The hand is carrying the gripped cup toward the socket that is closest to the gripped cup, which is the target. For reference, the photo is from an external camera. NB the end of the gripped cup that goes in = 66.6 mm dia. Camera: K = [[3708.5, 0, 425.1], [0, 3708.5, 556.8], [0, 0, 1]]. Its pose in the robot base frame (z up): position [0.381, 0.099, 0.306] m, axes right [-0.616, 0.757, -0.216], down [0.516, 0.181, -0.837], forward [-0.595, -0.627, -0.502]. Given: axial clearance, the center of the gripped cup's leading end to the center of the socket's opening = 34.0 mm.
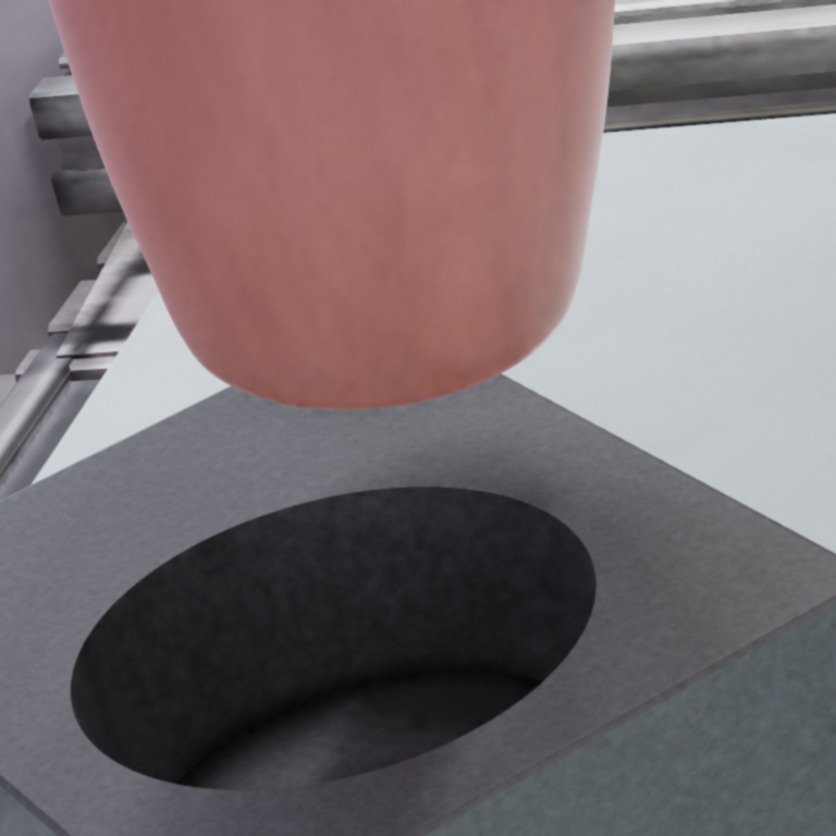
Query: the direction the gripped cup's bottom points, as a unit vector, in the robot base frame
[-0.02, -0.16, -0.99]

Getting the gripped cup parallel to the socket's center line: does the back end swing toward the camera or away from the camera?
Away

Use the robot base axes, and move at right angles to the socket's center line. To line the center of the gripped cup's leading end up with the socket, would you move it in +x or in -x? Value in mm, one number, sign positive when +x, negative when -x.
28.2

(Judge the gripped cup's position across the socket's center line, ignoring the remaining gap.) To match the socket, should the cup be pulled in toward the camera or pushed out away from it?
Pulled in

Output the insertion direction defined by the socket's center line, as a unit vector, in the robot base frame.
[0.00, 0.00, -1.00]
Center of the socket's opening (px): (331, 629)
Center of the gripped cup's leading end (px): (378, 301)
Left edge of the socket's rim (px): (70, 699)
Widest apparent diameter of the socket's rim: 539 px
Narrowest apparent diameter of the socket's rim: 275 px
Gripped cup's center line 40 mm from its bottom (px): (343, 40)
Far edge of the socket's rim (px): (302, 503)
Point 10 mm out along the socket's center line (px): (314, 567)
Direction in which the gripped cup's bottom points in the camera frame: [0.10, 0.79, 0.61]
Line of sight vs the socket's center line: 59°
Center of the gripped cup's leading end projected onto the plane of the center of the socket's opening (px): (433, 515)
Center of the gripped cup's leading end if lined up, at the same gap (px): (271, 410)
